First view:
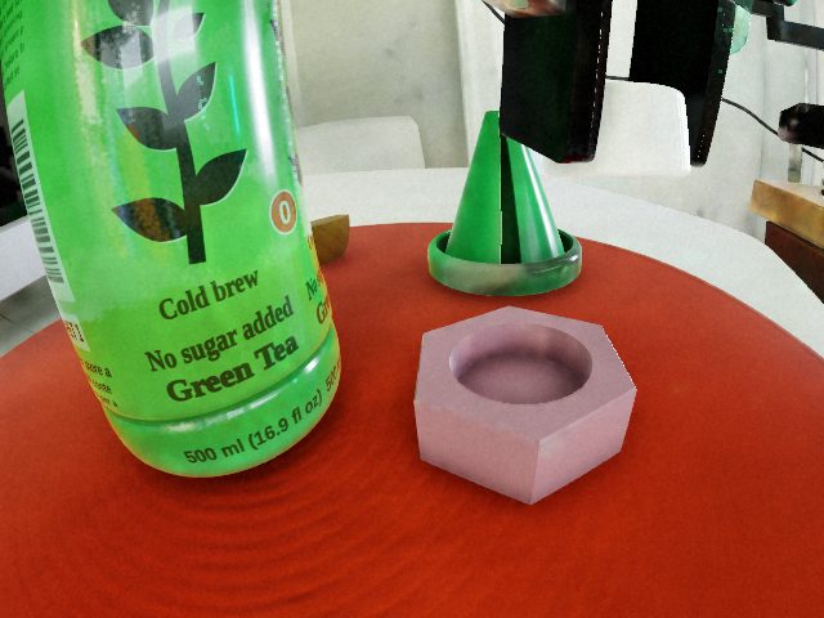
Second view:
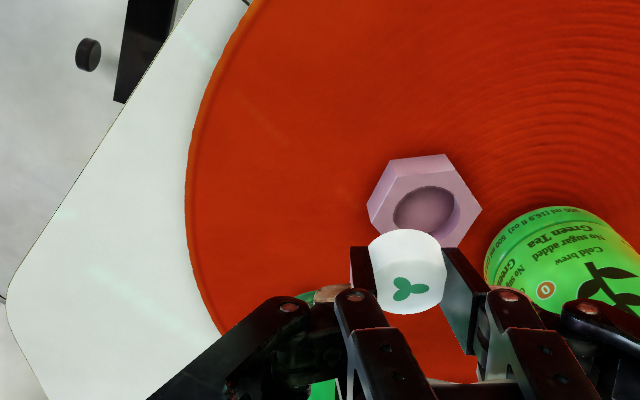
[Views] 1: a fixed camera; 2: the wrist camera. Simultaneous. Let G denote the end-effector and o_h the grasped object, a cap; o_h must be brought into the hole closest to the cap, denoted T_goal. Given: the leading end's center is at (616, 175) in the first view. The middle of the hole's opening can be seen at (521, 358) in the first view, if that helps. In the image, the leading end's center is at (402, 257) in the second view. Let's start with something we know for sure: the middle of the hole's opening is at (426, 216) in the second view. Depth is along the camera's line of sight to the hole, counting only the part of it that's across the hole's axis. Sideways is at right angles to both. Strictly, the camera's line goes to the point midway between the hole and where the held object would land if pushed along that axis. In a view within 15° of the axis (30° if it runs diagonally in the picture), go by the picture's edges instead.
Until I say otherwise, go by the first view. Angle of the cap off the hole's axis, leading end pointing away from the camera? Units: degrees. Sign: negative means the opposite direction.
-8.2
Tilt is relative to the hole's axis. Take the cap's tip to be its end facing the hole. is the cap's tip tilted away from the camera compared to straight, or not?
no
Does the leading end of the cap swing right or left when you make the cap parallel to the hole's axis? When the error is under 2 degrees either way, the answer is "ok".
Left
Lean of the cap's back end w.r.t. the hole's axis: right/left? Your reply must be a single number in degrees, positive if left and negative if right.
+4.0
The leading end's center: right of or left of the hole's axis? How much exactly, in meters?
Right, 0.0181 m
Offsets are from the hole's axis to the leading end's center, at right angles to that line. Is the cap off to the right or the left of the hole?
It's off to the right.
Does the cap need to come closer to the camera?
Yes.
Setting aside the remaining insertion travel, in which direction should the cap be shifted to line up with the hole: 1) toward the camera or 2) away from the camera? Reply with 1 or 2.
1
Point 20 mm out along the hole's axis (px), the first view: (524, 274)
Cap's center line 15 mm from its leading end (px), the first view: (610, 100)
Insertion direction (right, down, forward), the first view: [0.09, 0.89, 0.44]
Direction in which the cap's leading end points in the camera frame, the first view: [0.11, 0.95, 0.30]
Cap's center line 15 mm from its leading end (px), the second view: (407, 286)
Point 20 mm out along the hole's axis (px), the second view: (437, 239)
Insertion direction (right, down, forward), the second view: [-0.02, -0.47, 0.88]
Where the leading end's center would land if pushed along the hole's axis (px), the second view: (386, 208)
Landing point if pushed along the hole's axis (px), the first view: (601, 346)
